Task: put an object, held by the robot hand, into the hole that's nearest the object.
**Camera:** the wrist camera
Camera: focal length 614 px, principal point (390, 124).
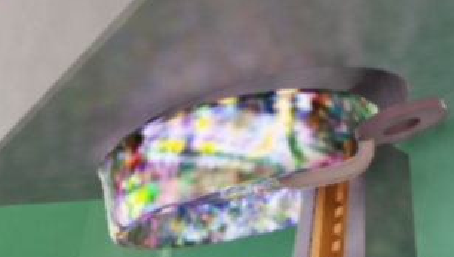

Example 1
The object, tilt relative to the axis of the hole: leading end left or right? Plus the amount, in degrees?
0°
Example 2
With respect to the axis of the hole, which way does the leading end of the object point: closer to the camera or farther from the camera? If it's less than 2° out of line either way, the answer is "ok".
ok
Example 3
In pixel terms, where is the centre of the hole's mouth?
(276, 127)
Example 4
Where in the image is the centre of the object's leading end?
(246, 140)
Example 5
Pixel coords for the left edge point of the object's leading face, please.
(107, 171)
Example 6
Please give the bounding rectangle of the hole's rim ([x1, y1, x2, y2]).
[128, 67, 409, 172]
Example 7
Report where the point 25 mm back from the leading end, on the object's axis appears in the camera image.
(265, 229)
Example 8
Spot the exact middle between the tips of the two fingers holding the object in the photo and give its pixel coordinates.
(358, 159)
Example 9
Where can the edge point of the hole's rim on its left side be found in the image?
(131, 159)
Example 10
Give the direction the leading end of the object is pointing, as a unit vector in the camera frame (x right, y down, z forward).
[-0.26, -0.92, 0.27]
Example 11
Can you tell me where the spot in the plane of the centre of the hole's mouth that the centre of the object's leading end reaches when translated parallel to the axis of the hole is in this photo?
(245, 135)
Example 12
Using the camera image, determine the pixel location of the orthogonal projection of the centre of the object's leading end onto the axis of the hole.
(277, 132)
